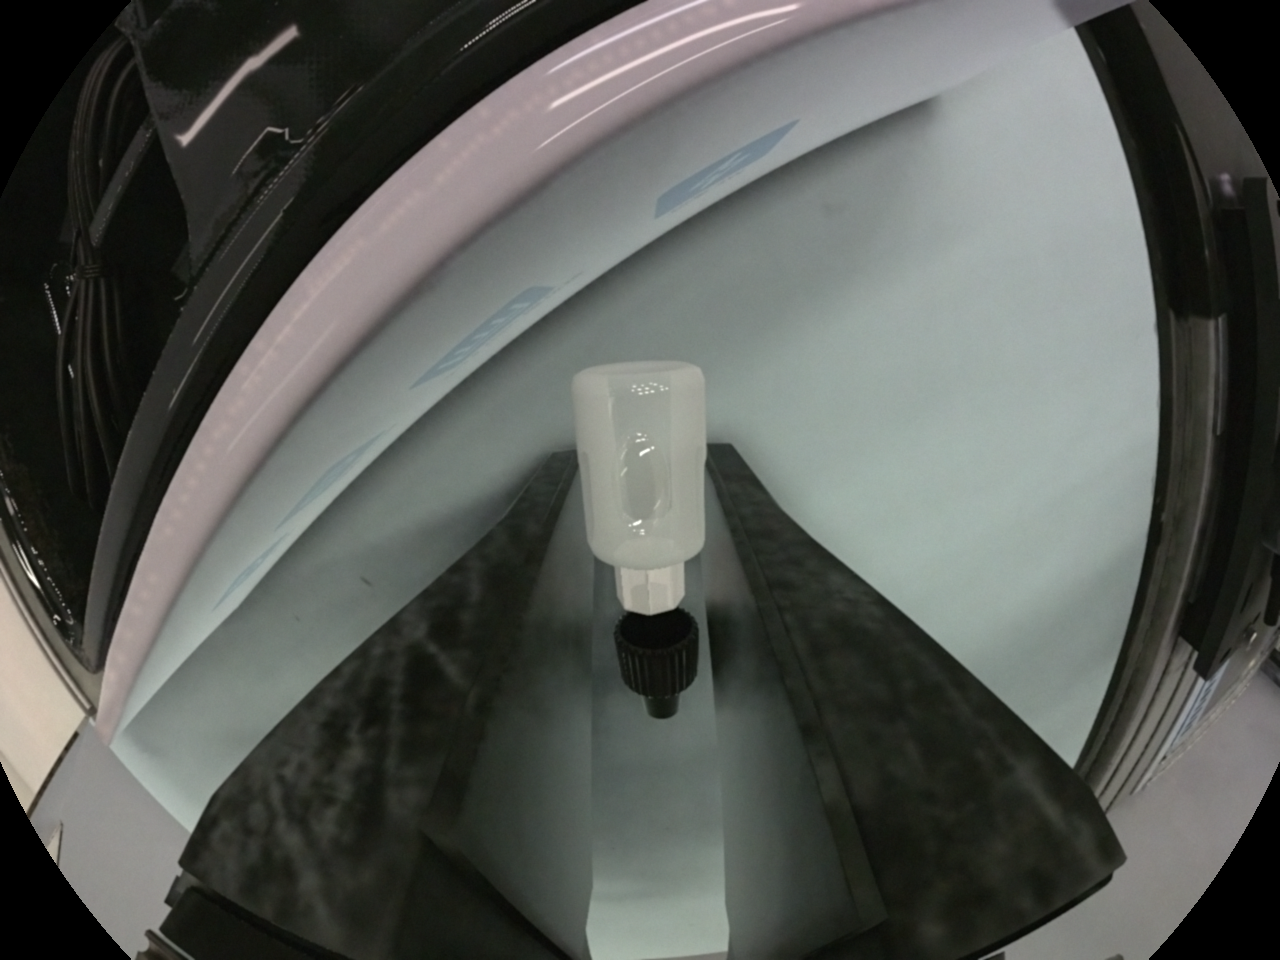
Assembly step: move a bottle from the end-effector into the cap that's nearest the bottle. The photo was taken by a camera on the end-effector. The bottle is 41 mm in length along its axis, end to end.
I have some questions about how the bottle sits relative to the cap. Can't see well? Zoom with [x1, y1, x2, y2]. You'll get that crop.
[460, 310, 860, 710]
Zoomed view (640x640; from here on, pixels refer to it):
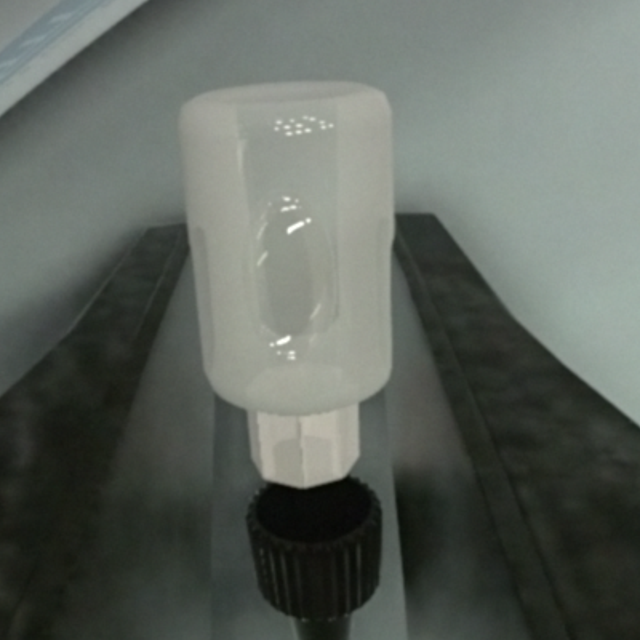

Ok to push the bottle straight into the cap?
Yes. It's lined up and straight, so push it straight in.

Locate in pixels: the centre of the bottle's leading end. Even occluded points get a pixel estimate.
(305, 456)

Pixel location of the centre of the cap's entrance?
(313, 506)

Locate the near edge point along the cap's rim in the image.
(316, 543)

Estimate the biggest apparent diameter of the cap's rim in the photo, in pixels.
116 px

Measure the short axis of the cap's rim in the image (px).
70 px

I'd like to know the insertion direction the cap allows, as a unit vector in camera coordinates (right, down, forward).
[0.08, 0.94, 0.34]

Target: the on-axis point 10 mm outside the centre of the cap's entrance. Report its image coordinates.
(307, 435)

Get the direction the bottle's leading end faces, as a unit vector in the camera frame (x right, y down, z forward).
[0.06, 0.94, 0.33]

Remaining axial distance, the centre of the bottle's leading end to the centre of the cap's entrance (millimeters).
6.9 mm

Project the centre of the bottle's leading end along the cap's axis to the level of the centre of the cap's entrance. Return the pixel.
(309, 504)
